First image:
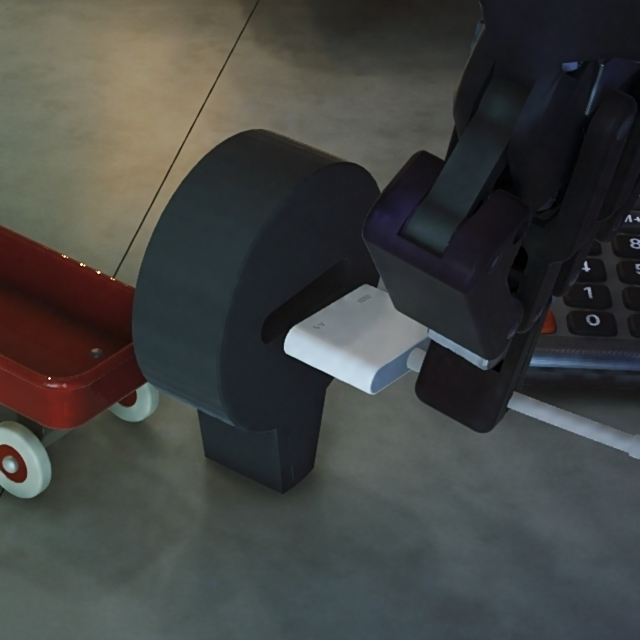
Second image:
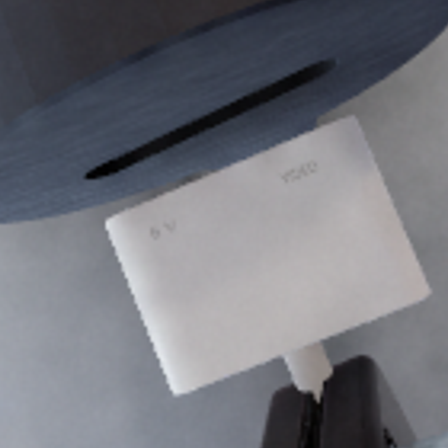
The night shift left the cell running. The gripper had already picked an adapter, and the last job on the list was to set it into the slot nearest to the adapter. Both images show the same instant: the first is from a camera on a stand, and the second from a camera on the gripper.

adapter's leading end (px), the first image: [327, 317]
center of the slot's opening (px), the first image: [306, 300]
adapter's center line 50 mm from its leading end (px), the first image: [494, 396]
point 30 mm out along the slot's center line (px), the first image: [404, 342]
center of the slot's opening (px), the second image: [207, 122]
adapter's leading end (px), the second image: [227, 170]
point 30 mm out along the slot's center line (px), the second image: [291, 326]
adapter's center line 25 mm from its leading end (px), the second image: [297, 338]
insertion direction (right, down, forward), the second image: [-0.38, -0.92, 0.11]
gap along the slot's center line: 7 mm
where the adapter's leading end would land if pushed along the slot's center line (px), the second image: [209, 125]
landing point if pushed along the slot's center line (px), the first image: [305, 308]
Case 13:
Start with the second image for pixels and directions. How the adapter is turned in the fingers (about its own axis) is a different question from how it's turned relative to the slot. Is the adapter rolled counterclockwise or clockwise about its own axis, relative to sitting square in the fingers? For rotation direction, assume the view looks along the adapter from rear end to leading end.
clockwise
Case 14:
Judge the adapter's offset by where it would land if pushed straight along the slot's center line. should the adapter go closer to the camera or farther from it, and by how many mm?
closer to the camera, 2 mm
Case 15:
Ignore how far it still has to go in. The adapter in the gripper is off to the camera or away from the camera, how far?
Away from the camera, 2 mm.
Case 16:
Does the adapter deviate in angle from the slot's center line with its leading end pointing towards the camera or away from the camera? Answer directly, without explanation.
towards
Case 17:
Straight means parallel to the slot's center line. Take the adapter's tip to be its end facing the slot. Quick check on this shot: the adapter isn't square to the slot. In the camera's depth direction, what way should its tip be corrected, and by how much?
Away from the camera, 1.7°
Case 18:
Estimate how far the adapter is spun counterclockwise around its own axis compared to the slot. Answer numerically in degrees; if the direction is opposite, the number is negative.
-7.2
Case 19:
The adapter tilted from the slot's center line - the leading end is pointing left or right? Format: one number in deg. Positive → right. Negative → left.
0.0
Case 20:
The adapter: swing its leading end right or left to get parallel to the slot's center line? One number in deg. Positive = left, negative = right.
0.0
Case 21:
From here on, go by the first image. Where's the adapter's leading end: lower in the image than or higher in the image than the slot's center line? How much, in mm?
lower, 2 mm
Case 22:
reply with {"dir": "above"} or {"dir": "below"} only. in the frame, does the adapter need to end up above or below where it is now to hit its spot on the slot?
{"dir": "above"}
